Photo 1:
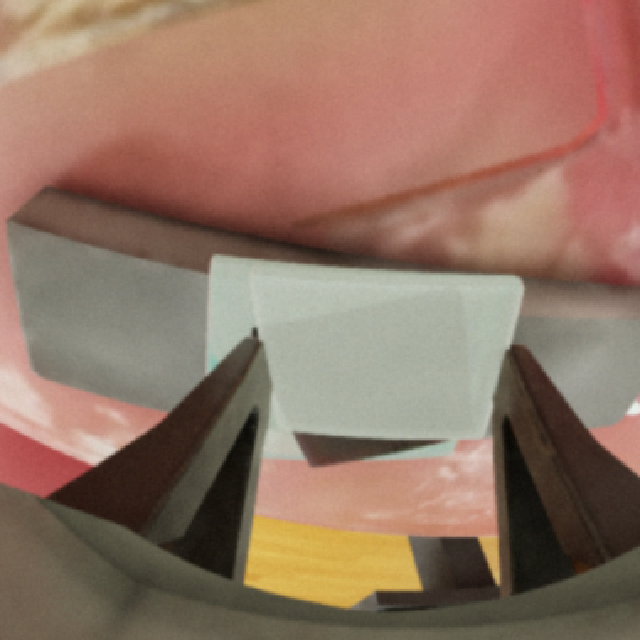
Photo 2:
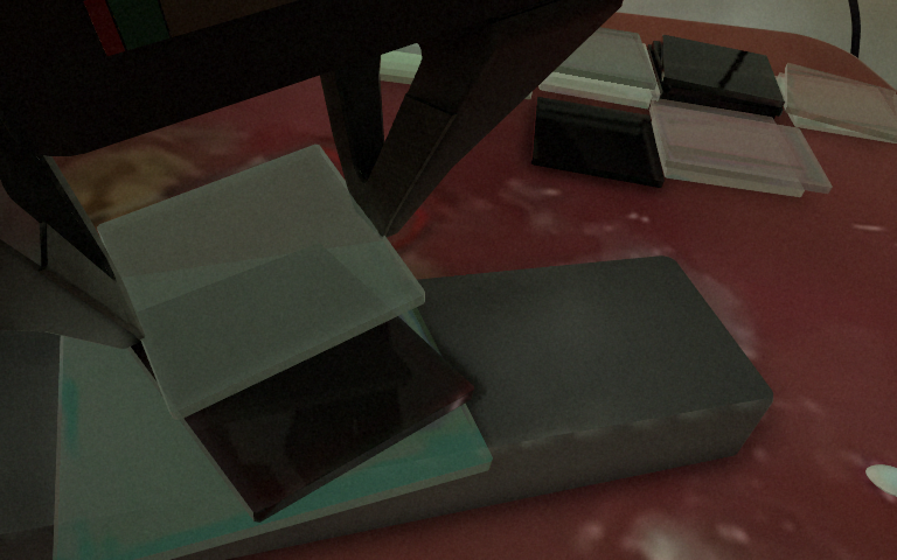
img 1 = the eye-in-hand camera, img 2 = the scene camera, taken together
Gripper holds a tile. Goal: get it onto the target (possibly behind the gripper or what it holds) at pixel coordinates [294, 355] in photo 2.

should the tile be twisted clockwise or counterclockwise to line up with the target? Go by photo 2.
counterclockwise

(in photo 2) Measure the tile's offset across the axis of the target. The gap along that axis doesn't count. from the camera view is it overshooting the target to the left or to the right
to the left

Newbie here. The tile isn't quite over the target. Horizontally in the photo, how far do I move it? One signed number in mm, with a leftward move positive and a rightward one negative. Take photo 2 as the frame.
-6.7 mm

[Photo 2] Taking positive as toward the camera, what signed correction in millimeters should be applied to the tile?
+17.9 mm

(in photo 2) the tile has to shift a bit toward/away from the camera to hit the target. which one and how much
toward, 17.9 mm

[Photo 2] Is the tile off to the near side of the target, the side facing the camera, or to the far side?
far

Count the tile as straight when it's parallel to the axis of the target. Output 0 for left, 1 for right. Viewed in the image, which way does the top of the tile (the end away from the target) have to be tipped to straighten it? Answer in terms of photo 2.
1

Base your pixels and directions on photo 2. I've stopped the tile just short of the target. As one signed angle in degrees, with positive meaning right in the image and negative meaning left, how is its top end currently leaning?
-10°

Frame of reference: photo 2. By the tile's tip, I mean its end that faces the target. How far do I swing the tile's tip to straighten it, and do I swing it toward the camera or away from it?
10°, toward the camera

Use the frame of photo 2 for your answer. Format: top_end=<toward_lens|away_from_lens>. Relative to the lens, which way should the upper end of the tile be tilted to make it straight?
top_end=away_from_lens
